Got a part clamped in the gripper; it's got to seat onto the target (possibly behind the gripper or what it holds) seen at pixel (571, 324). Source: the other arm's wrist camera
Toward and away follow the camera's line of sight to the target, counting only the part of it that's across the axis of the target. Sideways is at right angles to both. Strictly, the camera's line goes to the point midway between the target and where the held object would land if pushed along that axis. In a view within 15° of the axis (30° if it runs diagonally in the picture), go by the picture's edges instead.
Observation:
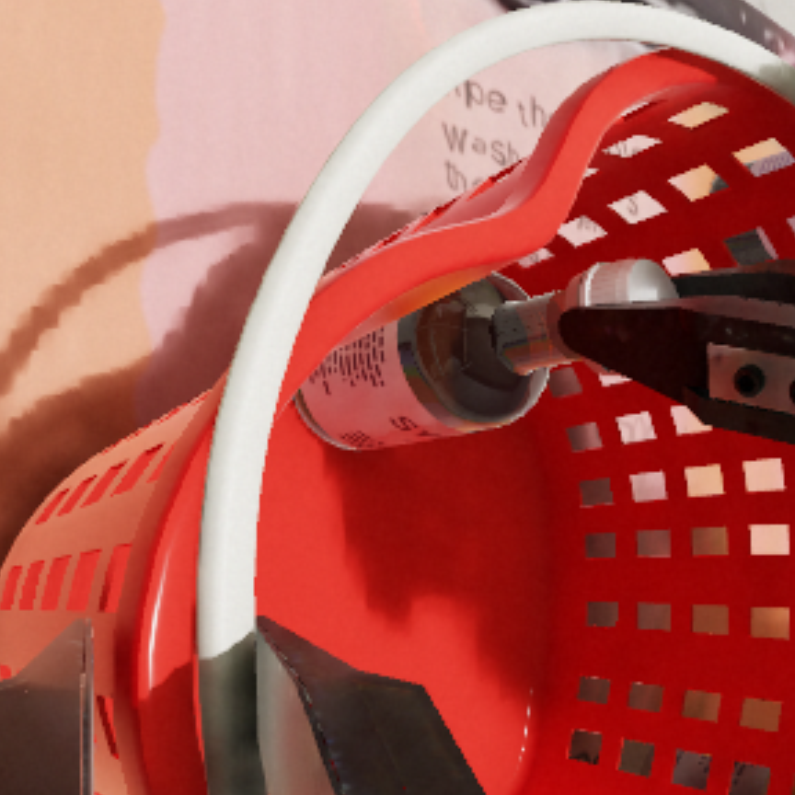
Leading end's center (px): [595, 324]

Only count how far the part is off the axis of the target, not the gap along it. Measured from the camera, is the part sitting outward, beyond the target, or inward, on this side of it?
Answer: Outward

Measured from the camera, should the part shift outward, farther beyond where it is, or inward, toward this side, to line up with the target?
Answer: Inward
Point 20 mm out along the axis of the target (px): [647, 308]
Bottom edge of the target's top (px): [581, 360]

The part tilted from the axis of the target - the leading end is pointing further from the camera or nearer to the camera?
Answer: Nearer
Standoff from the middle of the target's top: 2.4 mm
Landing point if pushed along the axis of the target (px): [587, 326]

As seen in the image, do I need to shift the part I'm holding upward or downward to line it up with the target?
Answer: upward

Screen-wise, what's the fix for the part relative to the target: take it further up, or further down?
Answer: Take it further up on the screen.
